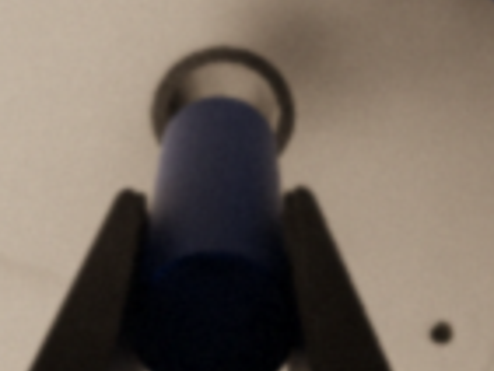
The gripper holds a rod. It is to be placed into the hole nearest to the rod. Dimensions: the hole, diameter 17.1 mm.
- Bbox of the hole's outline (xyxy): [167, 62, 279, 168]
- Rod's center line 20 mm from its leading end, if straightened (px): (218,205)
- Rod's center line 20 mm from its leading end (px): (217,207)
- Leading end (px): (219,150)
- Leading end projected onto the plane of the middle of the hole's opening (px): (219,115)
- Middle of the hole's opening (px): (223,116)
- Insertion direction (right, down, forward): [-0.02, -0.22, 0.98]

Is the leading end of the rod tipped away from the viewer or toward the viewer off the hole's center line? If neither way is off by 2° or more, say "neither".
neither
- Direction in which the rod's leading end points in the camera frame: [-0.01, -0.23, 0.97]
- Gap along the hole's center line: 0.0156 m
